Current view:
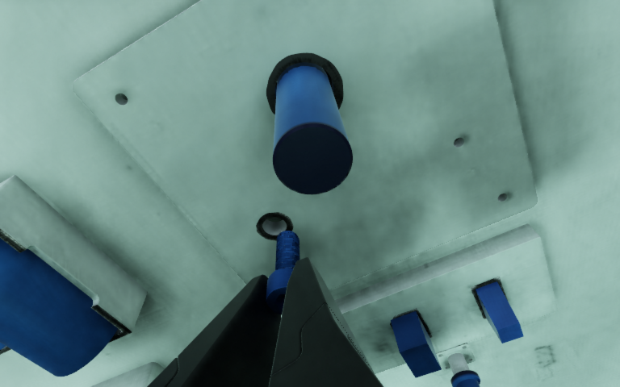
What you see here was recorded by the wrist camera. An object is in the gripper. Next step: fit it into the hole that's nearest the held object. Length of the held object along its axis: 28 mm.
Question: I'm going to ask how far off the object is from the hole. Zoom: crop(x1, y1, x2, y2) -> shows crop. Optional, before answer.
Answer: crop(240, 220, 350, 330)
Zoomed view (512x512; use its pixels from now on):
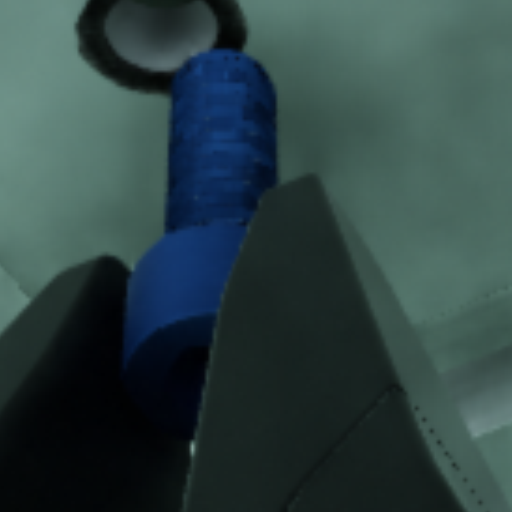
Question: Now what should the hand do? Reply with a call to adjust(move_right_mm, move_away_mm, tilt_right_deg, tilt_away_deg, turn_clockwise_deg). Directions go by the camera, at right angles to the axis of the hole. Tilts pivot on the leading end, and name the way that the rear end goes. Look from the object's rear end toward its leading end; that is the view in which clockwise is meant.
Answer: adjust(-4.8, -1.9, 1, 0, 0)
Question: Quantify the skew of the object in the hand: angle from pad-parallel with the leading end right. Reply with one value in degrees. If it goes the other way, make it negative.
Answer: 0
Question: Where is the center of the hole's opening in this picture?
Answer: (161, 32)
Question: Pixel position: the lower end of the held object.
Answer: (223, 90)
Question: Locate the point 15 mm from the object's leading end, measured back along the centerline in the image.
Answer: (222, 234)
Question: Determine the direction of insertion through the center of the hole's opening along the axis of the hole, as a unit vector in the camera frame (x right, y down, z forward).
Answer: [-0.06, -0.54, 0.84]
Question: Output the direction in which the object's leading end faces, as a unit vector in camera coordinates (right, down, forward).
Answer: [-0.04, -0.55, 0.83]
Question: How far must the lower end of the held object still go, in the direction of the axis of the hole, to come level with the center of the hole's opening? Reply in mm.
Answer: 4.6 mm
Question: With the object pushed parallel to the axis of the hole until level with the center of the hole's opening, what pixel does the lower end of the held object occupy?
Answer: (223, 51)
